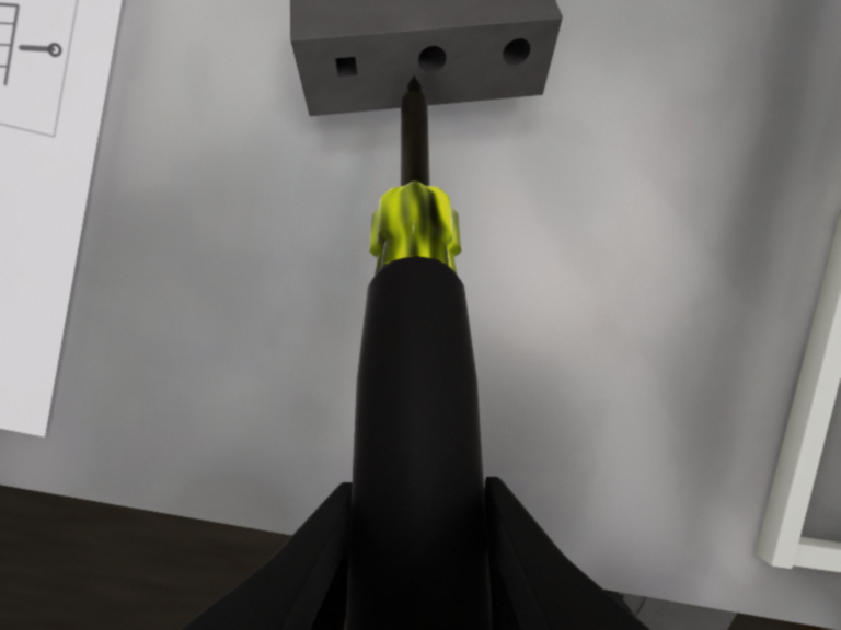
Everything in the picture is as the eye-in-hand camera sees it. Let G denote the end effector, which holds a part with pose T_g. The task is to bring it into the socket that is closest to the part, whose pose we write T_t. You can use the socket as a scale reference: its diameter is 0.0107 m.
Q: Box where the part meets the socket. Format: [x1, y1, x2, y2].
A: [360, 0, 490, 130]
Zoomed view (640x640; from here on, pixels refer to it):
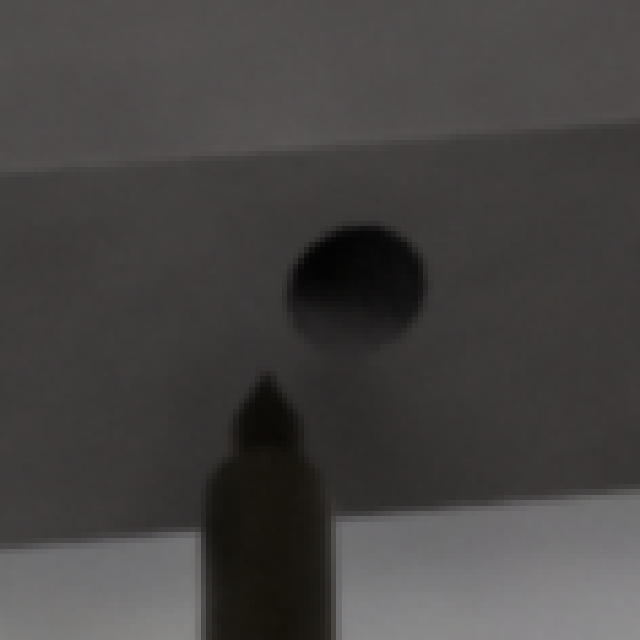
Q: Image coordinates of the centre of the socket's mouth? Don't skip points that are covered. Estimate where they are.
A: [356, 292]
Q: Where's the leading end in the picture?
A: [266, 370]
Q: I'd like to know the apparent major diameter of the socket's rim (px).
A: 143
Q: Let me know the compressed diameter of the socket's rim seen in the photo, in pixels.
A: 125
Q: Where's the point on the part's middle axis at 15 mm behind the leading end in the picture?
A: [267, 505]
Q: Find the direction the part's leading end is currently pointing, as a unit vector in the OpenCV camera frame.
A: [-0.01, -0.87, 0.49]
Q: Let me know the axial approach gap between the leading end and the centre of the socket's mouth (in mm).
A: 10.4
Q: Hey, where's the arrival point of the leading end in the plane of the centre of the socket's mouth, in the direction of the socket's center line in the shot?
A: [249, 279]
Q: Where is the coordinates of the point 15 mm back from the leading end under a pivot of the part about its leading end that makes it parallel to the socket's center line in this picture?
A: [292, 510]
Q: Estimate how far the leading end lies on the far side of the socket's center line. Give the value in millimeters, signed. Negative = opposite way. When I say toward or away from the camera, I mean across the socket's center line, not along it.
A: -3.2
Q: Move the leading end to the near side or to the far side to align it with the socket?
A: far side
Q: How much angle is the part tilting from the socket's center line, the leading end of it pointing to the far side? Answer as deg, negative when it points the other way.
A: +3
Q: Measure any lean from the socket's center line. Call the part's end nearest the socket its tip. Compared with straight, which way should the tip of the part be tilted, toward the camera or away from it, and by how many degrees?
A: Toward the camera, 3°
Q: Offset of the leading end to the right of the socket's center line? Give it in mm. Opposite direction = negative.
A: -7.7
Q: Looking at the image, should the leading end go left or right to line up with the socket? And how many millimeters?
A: 7.7 mm right
